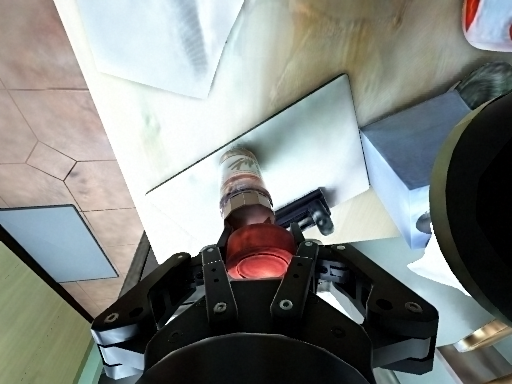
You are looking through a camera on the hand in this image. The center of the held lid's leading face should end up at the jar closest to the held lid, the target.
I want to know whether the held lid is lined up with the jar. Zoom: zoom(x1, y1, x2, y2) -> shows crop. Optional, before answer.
zoom(200, 180, 320, 300)
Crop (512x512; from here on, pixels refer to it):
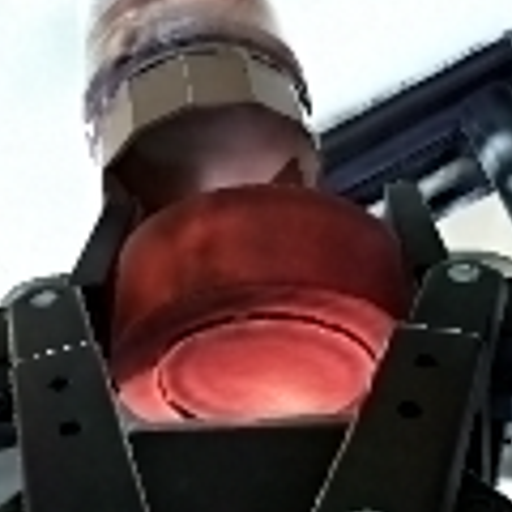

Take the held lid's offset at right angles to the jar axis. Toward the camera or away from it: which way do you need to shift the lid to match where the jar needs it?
Toward

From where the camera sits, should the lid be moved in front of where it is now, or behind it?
in front

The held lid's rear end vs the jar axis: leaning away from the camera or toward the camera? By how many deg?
Away, 1.9°

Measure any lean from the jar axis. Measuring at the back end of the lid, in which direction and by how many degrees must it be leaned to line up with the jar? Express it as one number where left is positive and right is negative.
-9.8°

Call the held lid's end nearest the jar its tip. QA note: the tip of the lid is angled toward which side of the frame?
Right
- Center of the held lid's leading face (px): (261, 280)
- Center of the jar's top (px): (213, 189)
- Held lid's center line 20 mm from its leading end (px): (264, 378)
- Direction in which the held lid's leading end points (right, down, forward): [-0.01, -0.63, 0.78]
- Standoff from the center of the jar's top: 23.6 mm
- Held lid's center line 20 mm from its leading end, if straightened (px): (284, 373)
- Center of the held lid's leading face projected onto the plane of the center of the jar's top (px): (240, 192)
